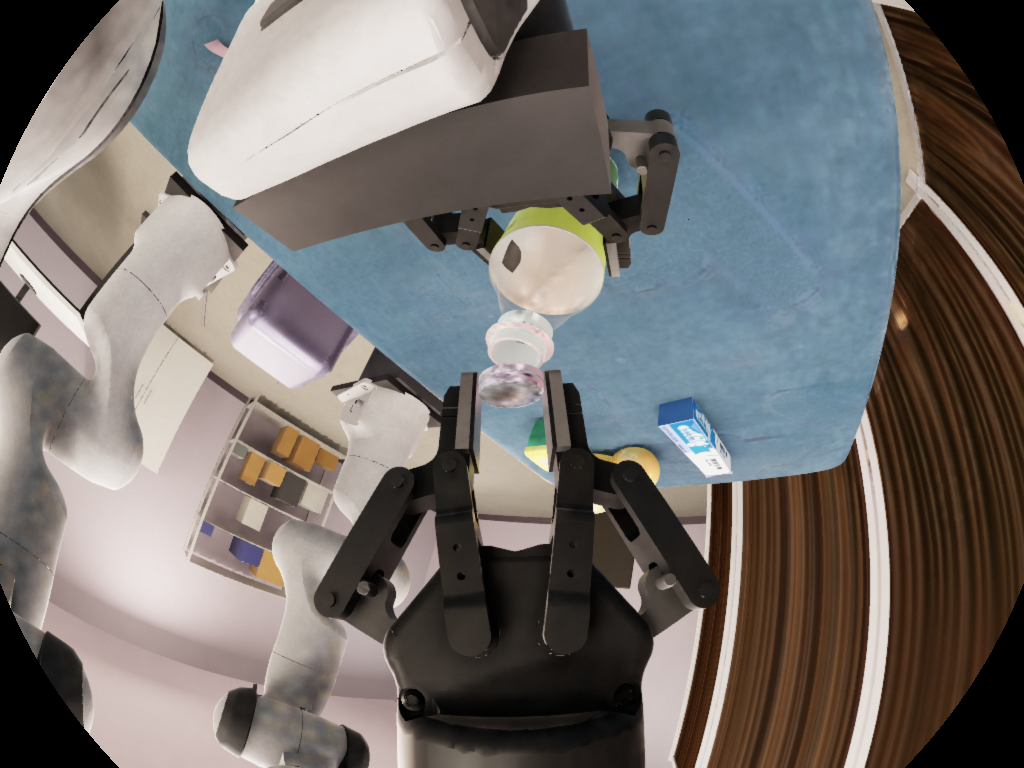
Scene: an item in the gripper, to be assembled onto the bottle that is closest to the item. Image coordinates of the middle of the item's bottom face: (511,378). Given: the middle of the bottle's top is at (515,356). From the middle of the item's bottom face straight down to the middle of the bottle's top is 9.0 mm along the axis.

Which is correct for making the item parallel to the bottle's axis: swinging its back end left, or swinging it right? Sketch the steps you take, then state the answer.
Leading end at (511,378)
10 mm back along its center line: (512,400)
If it were straight, that would be at (506,398)
The difference has a component of 6.1 px right
At about 2.4 px/mm, that's 6.1 / 2.4 = 2.5 mm
Its back end leans asin(2.5 / 10) = 14° that way, so its leading end points left
=> left
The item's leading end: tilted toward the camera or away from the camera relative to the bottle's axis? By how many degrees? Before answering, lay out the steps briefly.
Leading end at (511,378)
10 mm back along its center line: (512,400)
If it were straight, that would be at (506,398)
The difference has a component of 0.7 px away from the camera
At about 1.17 px/mm, that's 0.7 / 1.17 = 0.6 mm
Its back end leans asin(0.6 / 10) = 3° that way, so its leading end points toward the camera
=> toward, 3°
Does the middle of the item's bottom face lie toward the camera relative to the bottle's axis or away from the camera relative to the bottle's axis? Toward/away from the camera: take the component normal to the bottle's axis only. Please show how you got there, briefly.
Leading end at (511,378), bottle at (515,356)
Gap along the axis ≈ 9.0 mm
Pushed straight on, it lands at (515,362)
Its miss has a component of 5.0 px away from the camera
Scale that way ≈ 1.32 px/mm
Offset = 5.0 / 1.32 = 3.8 mm
=> away
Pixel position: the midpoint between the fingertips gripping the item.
(511,396)
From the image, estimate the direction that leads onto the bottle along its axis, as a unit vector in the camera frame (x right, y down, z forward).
[0.22, -0.82, 0.52]
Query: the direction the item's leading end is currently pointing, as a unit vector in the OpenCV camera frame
[-0.03, -0.89, 0.45]
